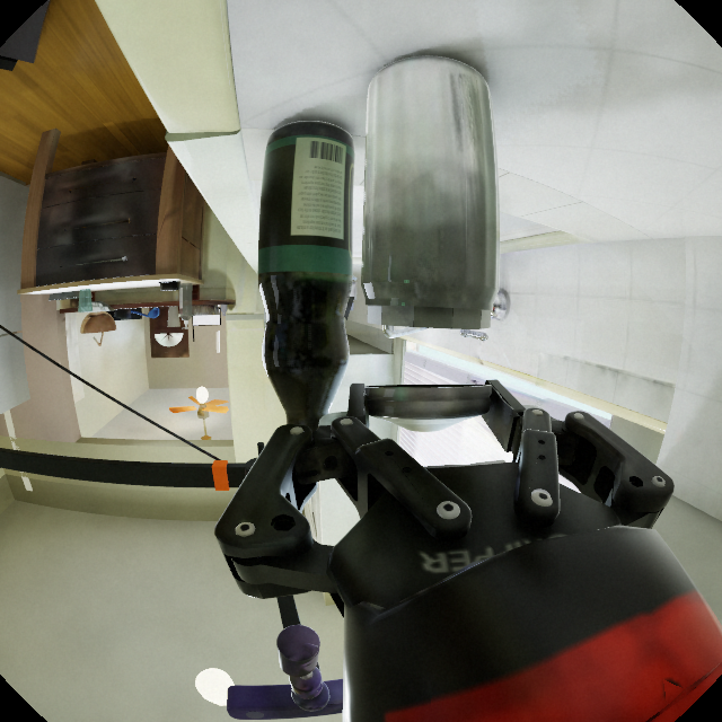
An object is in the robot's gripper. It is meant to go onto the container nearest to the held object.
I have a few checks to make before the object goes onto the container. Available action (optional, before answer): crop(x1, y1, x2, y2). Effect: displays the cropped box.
crop(280, 250, 530, 500)
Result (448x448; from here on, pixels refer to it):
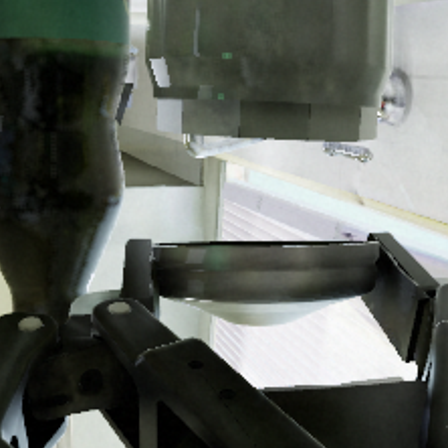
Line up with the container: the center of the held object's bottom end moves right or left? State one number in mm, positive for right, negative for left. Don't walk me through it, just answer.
-0.6
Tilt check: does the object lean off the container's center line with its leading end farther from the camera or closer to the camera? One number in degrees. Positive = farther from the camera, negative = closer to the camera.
13
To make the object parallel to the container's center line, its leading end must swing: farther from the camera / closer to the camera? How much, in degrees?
Closer, 13 degrees
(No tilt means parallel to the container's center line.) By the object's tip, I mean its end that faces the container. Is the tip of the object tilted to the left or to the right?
The tip is tilted to the left.
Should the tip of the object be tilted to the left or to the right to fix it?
The tip should be tilted to the right.
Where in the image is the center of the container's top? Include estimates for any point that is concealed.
(265, 133)
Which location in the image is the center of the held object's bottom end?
(261, 243)
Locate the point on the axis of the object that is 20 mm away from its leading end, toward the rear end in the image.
(261, 312)
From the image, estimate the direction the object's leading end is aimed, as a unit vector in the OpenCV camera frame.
[-0.01, -1.00, 0.05]
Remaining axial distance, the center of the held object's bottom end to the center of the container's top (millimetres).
31.3 mm
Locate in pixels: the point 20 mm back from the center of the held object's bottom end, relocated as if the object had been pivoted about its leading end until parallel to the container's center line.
(255, 308)
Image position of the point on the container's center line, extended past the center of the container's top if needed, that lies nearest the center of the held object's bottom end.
(259, 242)
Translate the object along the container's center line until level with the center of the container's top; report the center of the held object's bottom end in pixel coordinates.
(267, 133)
